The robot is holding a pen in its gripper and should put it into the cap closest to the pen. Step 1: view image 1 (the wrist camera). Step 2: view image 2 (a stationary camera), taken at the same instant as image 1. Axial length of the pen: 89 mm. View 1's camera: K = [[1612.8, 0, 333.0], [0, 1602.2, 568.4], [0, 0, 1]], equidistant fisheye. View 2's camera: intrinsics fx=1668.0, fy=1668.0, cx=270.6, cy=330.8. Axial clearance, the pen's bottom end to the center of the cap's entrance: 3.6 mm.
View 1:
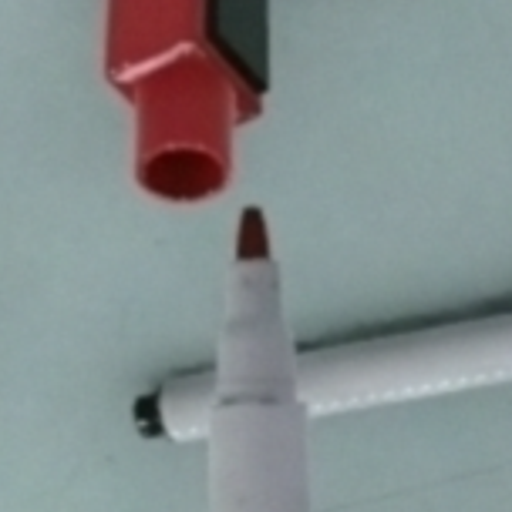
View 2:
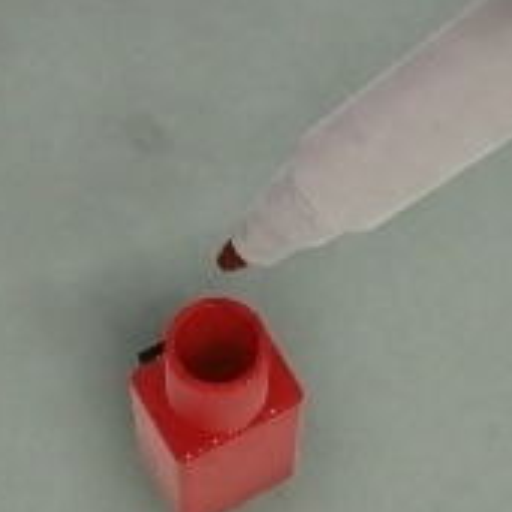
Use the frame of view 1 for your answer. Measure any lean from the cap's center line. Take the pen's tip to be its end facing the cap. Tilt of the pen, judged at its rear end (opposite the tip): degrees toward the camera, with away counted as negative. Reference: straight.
-30°
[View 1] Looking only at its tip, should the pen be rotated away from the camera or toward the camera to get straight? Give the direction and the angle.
Away from the camera, 30°
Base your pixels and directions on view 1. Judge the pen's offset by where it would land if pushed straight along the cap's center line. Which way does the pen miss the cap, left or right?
right
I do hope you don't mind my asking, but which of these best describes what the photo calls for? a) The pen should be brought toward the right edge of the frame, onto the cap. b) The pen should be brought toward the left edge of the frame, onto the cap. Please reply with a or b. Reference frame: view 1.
b
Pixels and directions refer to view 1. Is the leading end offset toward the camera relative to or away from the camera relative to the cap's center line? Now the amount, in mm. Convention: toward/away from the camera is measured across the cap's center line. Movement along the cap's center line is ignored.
0 mm
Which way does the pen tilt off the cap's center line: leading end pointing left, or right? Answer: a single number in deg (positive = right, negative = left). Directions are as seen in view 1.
-1
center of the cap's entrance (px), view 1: [183, 174]
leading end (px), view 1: [251, 206]
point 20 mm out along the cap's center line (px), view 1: [183, 353]
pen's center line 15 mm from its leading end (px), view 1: [256, 369]
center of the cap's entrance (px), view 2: [216, 344]
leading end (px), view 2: [224, 263]
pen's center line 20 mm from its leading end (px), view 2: [354, 170]
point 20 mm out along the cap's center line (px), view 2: [216, 245]
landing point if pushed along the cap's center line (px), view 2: [224, 280]
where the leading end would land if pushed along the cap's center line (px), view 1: [251, 175]
